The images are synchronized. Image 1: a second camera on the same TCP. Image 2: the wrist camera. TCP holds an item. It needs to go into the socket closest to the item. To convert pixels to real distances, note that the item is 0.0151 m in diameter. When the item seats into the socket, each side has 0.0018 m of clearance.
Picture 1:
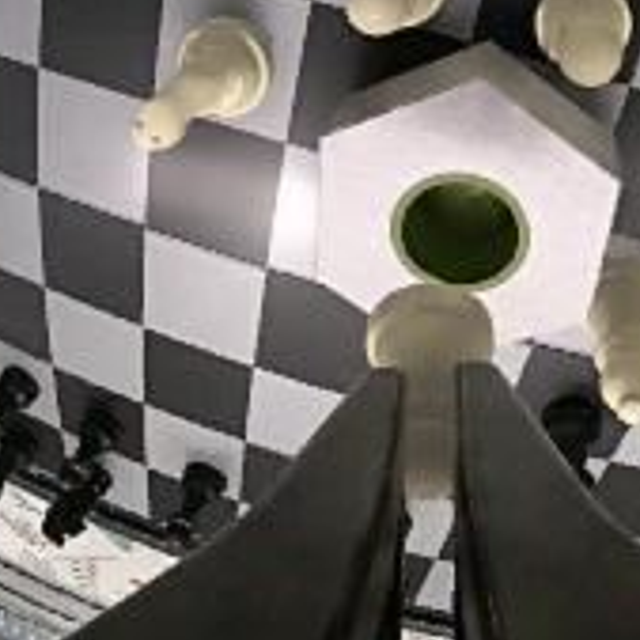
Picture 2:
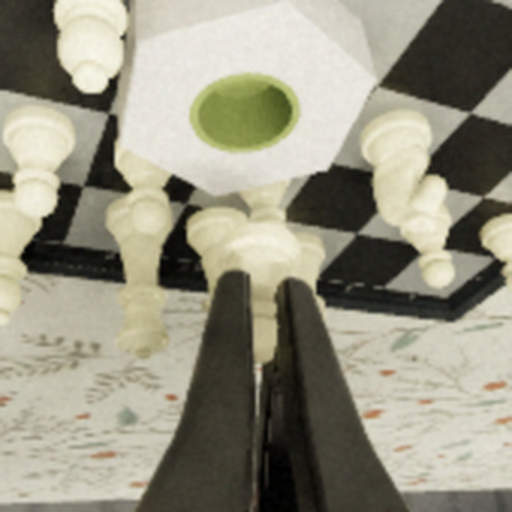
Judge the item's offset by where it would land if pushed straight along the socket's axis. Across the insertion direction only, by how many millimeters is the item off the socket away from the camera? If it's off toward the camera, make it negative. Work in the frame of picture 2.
+4.1 mm
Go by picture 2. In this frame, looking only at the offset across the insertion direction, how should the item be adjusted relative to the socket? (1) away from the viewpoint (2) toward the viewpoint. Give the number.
2
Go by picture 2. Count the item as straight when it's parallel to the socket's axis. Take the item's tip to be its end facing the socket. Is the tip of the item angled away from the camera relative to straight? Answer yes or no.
yes
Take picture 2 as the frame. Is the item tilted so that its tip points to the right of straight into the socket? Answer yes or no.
yes
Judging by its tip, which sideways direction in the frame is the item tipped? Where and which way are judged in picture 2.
Right
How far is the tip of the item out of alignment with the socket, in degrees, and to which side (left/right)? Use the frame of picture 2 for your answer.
6 degrees, right
